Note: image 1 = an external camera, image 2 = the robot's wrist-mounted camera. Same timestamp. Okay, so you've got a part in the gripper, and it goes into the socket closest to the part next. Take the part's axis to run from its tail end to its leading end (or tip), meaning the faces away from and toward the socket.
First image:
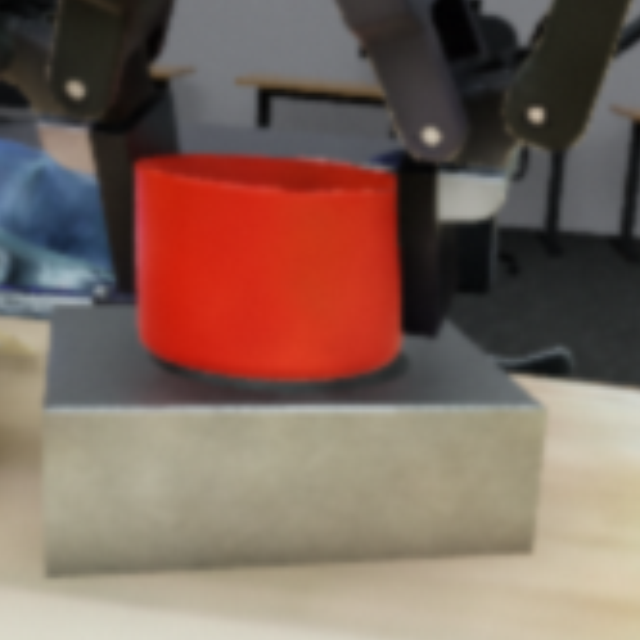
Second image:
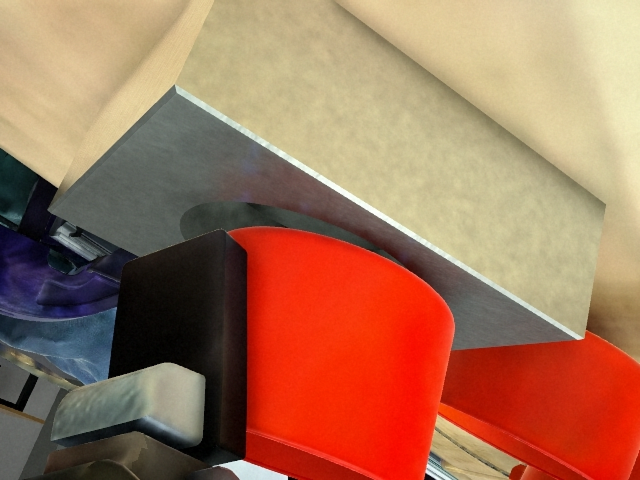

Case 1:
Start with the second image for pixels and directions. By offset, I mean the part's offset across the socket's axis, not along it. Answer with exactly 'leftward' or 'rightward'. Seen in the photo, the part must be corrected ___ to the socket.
leftward

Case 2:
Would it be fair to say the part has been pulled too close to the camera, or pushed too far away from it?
pulled

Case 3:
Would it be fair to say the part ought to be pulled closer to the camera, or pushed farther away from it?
pushed

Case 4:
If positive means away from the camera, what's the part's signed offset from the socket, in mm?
-7 mm
